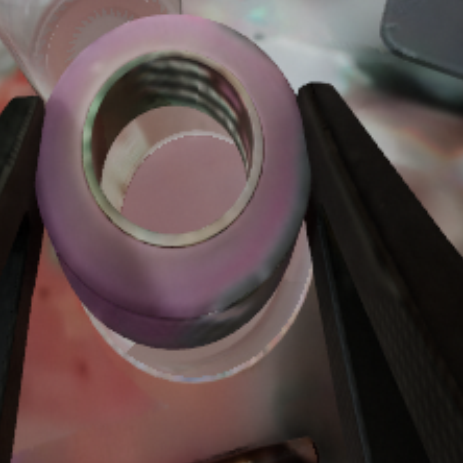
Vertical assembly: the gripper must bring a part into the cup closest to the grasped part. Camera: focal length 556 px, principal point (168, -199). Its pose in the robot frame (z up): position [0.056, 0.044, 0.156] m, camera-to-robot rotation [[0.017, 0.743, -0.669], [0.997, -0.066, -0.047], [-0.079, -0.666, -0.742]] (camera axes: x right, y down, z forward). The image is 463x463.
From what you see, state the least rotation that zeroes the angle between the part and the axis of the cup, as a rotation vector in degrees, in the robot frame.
[4, 12, 0]
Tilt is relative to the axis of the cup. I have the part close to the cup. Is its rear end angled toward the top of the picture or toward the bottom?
Top
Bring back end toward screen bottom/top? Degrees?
Toward screen bottom, 12°
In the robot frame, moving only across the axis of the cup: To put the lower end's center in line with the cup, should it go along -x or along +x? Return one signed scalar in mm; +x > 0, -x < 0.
0
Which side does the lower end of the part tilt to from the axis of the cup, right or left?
left
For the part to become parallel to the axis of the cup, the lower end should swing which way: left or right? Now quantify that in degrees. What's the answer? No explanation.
right, 3 degrees
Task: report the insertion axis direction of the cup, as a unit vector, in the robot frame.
[0.00, 0.00, -1.00]
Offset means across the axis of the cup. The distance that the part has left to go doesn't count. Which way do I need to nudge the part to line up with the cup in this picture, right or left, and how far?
Right, 1 mm
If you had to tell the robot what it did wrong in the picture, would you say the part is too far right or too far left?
I'd say it's too far left.
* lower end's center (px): (173, 180)
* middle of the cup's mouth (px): (189, 201)
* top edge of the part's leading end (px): (173, 61)
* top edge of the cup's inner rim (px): (186, 70)
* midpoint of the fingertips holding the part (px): (172, 113)
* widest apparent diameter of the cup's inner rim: 304 px
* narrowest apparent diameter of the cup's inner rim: 245 px
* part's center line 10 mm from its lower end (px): (173, 155)
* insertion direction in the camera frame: [0.08, 0.67, 0.74]
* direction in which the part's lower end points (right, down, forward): [0.02, 0.81, 0.59]
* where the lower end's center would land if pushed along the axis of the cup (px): (184, 204)
